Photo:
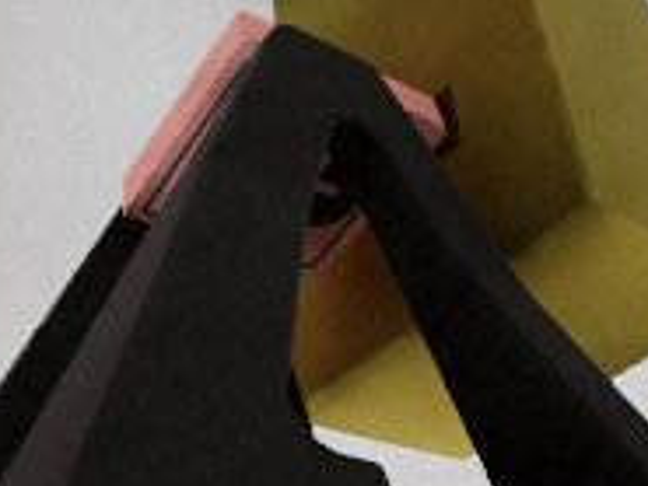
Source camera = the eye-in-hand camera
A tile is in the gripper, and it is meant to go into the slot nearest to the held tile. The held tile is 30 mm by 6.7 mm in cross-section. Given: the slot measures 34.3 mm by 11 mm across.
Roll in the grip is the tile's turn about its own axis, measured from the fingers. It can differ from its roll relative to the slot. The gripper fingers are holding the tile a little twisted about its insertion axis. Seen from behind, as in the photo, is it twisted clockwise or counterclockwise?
Counterclockwise
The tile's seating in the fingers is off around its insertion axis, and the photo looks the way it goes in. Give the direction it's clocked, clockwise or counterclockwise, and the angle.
counterclockwise, 11°
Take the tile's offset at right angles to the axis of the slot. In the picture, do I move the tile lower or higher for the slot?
Move it higher in the picture.
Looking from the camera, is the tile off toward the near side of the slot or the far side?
Near side
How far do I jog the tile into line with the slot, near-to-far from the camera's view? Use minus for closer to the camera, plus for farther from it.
+5.8 mm
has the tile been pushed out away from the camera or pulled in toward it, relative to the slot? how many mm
pulled in toward the camera, 5.8 mm
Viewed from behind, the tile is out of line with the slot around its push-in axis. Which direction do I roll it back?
Clockwise
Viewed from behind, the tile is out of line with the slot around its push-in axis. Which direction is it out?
Counterclockwise
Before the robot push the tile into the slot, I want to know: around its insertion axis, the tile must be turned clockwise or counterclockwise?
Clockwise
